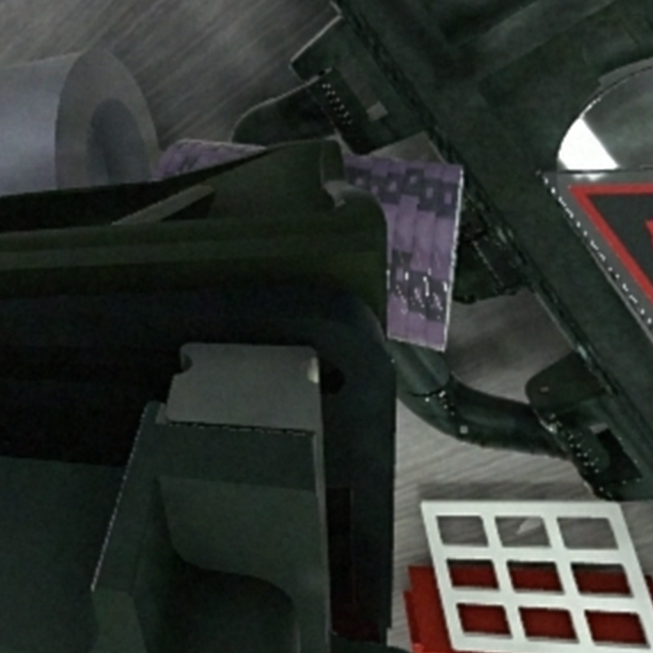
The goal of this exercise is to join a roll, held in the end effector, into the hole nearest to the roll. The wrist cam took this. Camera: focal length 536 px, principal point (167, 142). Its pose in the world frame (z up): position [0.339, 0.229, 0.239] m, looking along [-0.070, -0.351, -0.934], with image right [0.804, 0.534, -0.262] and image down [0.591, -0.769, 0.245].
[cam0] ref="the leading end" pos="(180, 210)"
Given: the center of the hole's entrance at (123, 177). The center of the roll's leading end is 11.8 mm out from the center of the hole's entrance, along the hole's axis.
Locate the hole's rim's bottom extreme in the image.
(132, 259)
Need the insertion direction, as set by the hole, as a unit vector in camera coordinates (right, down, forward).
[-0.94, 0.13, 0.30]
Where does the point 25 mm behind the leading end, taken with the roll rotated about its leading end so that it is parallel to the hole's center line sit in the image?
(271, 200)
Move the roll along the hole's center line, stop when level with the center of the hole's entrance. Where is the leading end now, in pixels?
(140, 214)
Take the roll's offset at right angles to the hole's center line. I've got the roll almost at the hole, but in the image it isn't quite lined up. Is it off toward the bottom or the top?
bottom
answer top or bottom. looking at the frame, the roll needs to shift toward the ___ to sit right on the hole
top
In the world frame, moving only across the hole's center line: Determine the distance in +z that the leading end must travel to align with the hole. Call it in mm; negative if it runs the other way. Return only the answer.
5.7
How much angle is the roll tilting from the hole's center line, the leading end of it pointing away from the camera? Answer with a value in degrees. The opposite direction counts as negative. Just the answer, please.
12
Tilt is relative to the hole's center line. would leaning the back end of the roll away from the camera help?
yes
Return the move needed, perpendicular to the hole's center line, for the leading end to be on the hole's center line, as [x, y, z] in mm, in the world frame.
[-9.0, 8.8, 5.7]
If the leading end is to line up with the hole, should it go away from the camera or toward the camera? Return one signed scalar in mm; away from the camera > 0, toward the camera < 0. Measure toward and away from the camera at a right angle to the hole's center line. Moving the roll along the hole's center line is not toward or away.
-9.2
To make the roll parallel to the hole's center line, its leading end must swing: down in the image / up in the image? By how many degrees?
13° down
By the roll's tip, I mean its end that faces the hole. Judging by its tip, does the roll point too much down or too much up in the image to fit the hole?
up
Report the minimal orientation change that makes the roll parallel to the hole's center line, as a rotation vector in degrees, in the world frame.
[-11, 10, 9]
